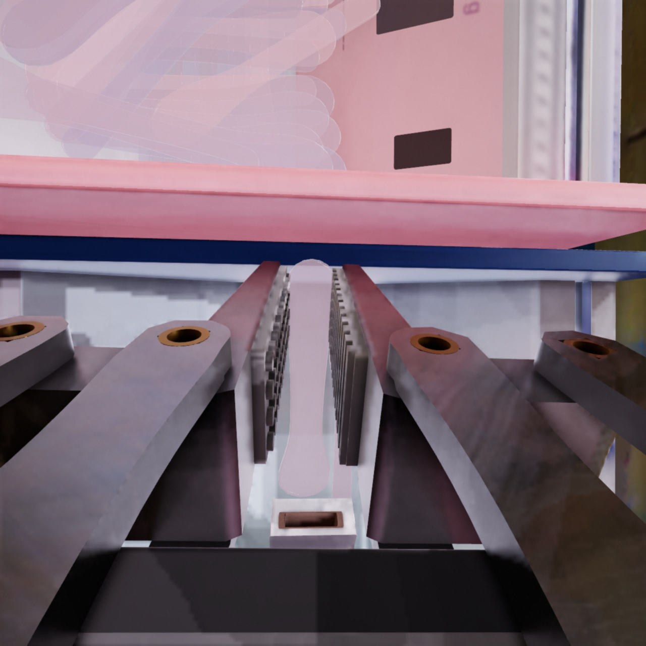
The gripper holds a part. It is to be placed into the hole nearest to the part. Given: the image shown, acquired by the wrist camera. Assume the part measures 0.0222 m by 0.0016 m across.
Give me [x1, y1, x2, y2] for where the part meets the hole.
[140, 336, 450, 646]
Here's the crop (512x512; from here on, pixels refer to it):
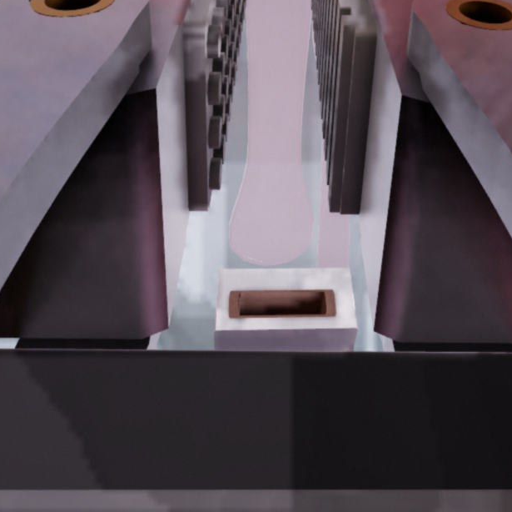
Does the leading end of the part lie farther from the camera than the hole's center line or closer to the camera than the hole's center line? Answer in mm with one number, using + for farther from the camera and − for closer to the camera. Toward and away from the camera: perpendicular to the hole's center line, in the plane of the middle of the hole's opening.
-7.6
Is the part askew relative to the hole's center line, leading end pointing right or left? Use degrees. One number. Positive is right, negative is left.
1
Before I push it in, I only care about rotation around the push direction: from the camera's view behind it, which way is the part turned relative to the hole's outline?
Counterclockwise
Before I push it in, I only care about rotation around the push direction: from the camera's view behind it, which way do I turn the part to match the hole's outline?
Clockwise
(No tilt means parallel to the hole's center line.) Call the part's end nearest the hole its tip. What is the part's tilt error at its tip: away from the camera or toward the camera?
The tip is off by 5° away from the camera.
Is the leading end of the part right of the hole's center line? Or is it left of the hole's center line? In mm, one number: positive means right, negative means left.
-4.6
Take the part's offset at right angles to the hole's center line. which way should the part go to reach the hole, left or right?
right
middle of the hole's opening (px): (282, 303)
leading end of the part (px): (270, 263)
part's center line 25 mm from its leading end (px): (272, 213)
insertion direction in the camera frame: [-0.07, 0.84, 0.54]
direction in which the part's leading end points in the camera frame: [-0.05, 0.79, 0.61]
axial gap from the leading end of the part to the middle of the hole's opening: 32.5 mm
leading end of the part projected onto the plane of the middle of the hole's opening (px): (265, 326)
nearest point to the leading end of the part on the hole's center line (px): (288, 240)
